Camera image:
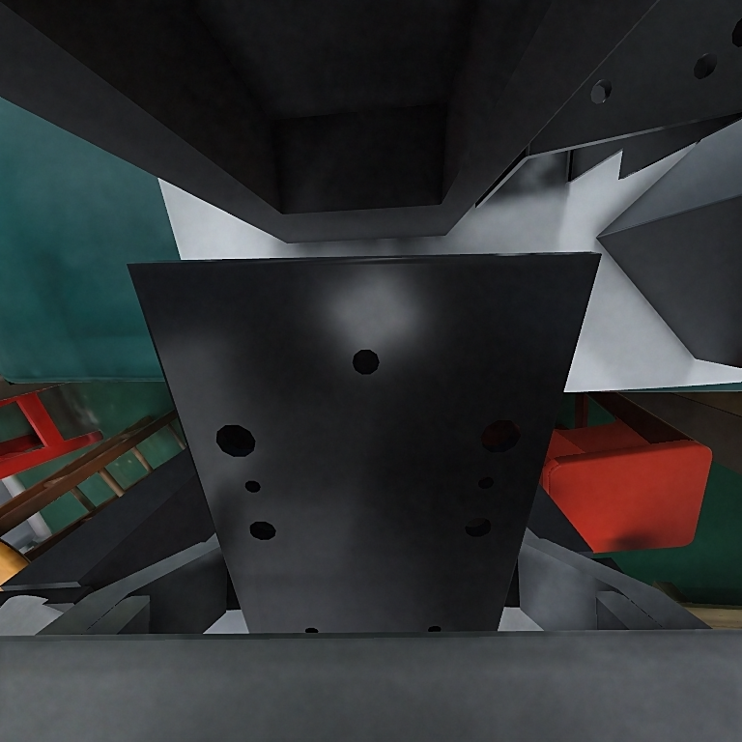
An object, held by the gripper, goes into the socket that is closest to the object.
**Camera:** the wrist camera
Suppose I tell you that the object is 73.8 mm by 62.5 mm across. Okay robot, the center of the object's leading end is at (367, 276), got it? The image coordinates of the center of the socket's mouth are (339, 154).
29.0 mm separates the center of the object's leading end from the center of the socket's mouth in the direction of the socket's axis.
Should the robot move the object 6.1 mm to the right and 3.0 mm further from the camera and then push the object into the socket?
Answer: No. That move goes the wrong way. Turn the object 4.8 degrees anticlockwise, as seen from its rear end. Move the object 6.1 mm to the left and 3.0 mm further from the camera. Then guide it straight in.
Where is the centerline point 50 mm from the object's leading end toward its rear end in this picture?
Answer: (370, 429)
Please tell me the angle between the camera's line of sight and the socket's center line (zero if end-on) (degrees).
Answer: 64.4 degrees
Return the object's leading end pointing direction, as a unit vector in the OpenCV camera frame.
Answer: [-0.02, -0.95, -0.32]
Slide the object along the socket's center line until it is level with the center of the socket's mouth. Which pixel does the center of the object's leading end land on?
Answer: (363, 147)
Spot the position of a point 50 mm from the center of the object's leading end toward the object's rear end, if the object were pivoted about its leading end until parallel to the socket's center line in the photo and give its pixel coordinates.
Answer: (371, 430)
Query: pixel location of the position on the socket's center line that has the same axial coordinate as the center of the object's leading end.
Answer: (346, 278)
